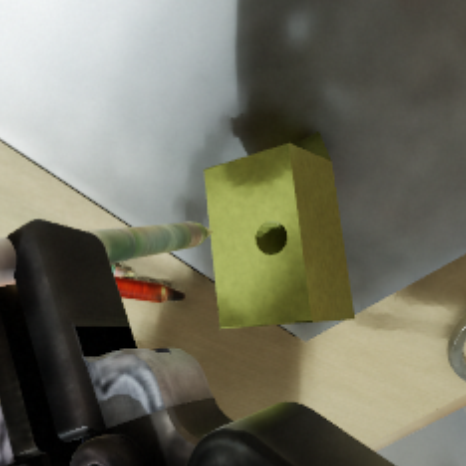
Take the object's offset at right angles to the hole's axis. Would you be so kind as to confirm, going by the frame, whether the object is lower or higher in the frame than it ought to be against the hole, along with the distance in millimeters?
Lower, 1 mm

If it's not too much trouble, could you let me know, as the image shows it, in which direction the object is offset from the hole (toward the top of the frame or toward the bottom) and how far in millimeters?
Toward the bottom of the frame, 1 mm

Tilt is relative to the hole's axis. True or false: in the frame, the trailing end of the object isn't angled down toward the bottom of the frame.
False

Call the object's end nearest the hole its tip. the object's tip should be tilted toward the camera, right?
yes

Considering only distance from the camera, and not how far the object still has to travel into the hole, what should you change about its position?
Move it closer to the camera

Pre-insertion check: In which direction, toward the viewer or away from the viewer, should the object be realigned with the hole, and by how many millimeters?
Toward the viewer, 5 mm
